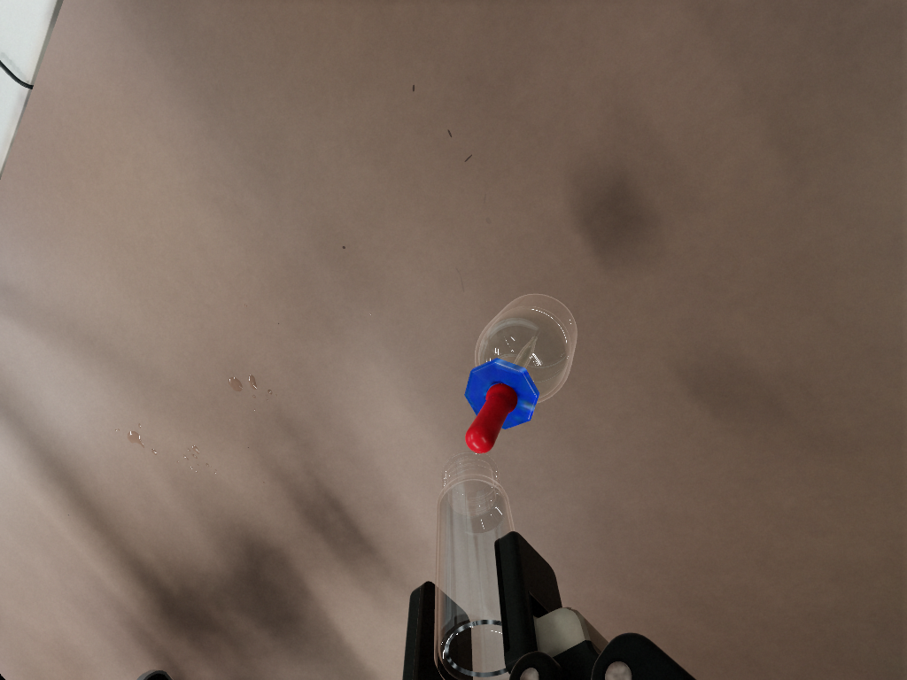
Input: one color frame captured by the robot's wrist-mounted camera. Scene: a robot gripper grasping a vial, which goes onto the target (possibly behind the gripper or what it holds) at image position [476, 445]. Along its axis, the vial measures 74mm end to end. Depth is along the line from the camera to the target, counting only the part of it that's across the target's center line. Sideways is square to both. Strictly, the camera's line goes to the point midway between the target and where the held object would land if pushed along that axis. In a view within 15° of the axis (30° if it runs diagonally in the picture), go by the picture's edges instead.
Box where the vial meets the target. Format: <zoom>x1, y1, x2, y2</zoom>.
<zoom>390, 410, 510, 530</zoom>
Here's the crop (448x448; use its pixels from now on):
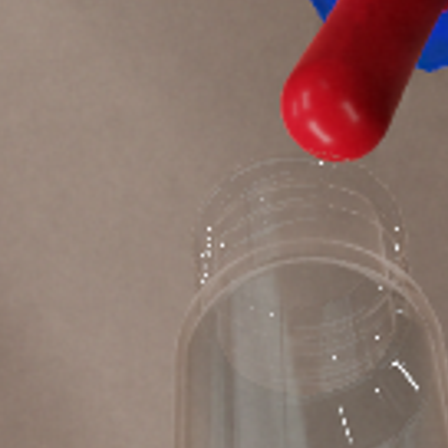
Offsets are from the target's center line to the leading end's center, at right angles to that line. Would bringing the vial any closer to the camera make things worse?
No
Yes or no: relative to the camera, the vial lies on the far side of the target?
Yes
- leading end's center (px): (297, 235)
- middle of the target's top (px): (322, 131)
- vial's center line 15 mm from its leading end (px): (306, 331)
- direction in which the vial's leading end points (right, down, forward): [-0.02, -0.37, 0.93]
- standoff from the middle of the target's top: 7 mm
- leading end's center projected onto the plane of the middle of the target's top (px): (318, 196)
